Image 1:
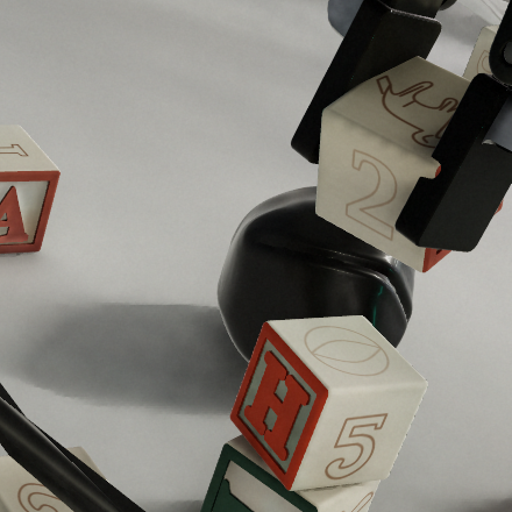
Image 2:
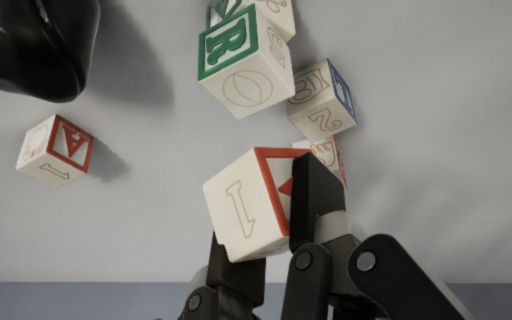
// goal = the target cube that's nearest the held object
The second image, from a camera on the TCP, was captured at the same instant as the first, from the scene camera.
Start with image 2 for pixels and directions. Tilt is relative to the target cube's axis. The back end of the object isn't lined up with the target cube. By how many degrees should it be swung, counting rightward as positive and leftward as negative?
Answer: -14°

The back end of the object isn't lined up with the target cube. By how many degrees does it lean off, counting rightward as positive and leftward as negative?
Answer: +14°

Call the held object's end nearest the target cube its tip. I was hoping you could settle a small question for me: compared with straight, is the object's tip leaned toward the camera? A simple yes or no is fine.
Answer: Yes

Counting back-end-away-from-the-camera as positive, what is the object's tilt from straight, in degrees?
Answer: 16 degrees

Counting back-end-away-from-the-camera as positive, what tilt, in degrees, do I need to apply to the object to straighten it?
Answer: -16 degrees

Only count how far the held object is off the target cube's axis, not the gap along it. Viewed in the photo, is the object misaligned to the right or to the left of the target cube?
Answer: Right

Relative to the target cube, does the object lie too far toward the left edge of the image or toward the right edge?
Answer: It lies too far toward the right edge.

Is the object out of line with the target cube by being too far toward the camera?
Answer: Yes
